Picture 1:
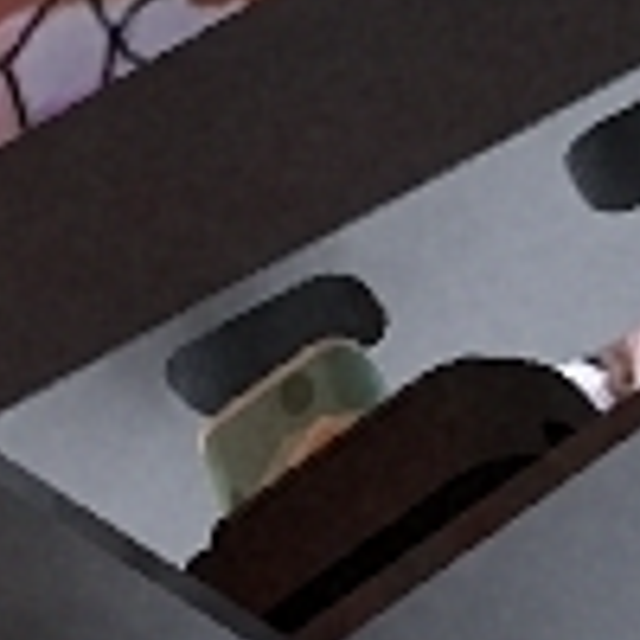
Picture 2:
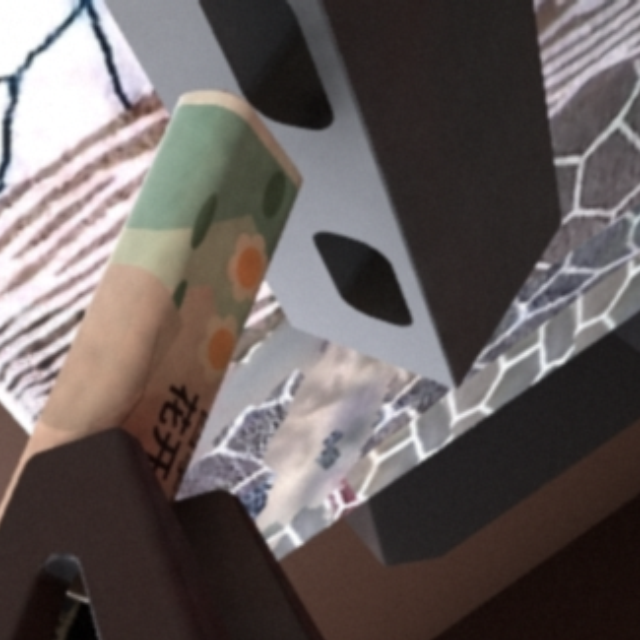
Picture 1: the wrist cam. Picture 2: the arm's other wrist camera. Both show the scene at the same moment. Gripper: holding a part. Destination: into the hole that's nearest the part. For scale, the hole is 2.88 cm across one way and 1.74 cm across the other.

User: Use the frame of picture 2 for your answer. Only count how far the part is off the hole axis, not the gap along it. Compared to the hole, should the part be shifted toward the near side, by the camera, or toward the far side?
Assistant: Toward the far side, 2.7 mm.
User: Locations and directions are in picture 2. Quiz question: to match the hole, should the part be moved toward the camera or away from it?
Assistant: Away from it
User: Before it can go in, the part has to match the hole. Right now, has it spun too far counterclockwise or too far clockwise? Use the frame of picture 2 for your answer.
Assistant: counterclockwise
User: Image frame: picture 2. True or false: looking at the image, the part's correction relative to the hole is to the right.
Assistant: False
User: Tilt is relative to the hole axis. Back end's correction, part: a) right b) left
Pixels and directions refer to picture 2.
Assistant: b
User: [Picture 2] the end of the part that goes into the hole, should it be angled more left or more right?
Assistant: right
